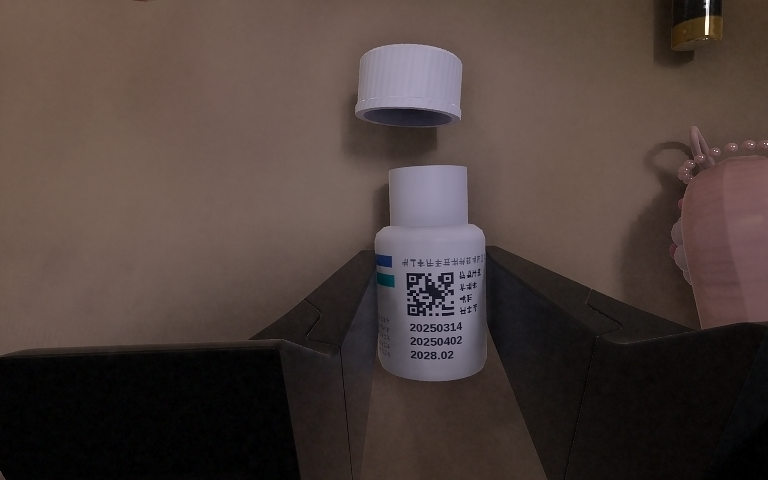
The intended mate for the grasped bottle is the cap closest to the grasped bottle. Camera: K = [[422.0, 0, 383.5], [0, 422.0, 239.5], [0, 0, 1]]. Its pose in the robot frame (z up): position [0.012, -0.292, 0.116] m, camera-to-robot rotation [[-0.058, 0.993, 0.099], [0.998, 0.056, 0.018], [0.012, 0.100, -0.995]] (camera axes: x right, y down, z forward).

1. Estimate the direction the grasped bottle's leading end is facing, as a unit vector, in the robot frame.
[-1.00, -0.09, -0.03]
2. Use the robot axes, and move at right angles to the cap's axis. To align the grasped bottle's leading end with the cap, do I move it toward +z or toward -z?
+z
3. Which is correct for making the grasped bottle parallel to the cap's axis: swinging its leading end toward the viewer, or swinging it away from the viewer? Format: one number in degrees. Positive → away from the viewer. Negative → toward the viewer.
-1.5
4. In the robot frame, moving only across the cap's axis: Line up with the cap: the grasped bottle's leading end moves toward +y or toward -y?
-y
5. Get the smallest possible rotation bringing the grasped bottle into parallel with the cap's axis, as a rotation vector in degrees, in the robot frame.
[0, 2, -5]
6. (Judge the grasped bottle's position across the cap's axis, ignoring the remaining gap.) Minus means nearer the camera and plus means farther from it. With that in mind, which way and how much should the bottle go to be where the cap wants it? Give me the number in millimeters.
-3 mm
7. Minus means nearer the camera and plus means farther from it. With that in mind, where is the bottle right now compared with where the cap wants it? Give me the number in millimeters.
+3 mm
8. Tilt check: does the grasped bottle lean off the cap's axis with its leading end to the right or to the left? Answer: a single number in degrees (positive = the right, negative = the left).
-5.2
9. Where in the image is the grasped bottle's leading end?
x=427, y=169
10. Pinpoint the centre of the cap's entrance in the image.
x=407, y=118
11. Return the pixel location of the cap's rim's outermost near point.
x=406, y=108
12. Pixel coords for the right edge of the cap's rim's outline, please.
x=452, y=120
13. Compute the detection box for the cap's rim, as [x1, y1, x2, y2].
[362, 108, 452, 126]
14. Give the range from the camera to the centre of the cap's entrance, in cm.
10.4 cm
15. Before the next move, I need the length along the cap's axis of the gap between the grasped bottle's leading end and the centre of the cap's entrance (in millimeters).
12
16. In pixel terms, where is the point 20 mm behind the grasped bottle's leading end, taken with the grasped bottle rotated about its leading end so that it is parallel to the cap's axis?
x=422, y=250
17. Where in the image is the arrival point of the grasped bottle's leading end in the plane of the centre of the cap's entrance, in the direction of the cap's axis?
x=430, y=121
